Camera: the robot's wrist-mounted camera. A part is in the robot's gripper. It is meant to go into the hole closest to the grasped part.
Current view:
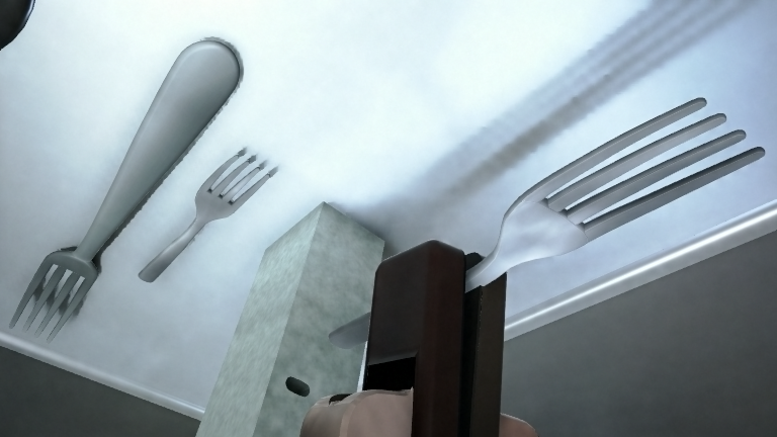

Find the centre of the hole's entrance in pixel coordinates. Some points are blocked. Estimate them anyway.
[297, 387]

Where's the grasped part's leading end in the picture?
[336, 342]

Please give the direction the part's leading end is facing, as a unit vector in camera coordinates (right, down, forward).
[-0.53, 0.40, 0.74]

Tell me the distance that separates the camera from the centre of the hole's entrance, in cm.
16.1 cm

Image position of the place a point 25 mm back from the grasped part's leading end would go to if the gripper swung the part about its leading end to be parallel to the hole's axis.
[402, 307]

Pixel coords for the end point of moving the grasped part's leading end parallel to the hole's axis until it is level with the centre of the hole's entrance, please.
[289, 368]

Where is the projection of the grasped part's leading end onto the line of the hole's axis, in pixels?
[346, 363]

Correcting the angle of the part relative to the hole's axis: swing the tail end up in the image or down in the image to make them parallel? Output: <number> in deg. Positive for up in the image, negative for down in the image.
1

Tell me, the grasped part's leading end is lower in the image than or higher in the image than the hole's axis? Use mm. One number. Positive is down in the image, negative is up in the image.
-5.6

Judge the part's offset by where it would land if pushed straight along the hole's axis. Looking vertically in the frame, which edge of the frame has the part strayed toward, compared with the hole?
The top edge

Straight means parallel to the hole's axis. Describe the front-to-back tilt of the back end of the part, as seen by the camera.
Leaning toward the camera
